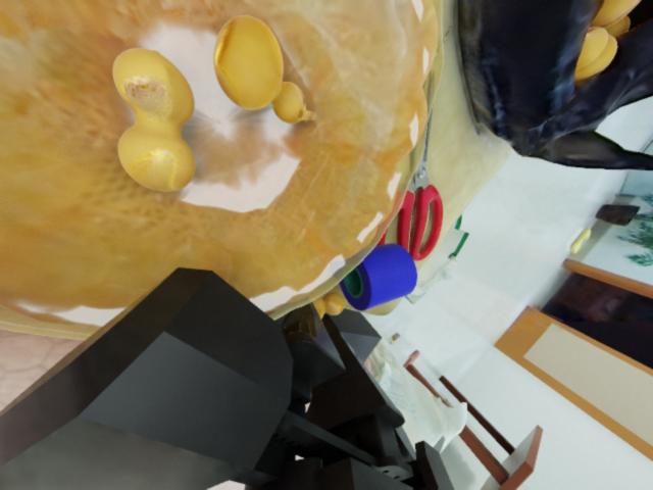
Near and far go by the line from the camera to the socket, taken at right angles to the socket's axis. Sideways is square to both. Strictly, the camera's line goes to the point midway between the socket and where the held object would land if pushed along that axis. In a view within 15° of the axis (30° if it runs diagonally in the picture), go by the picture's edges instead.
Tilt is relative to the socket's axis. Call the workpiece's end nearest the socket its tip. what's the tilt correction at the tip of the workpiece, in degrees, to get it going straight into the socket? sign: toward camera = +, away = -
-15°
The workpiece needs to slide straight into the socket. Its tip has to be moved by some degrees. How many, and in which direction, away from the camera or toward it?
15 degrees, away from the camera.
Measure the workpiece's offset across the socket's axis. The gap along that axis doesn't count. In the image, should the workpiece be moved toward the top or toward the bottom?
Top
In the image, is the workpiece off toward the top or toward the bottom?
Bottom
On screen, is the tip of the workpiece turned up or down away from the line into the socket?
down
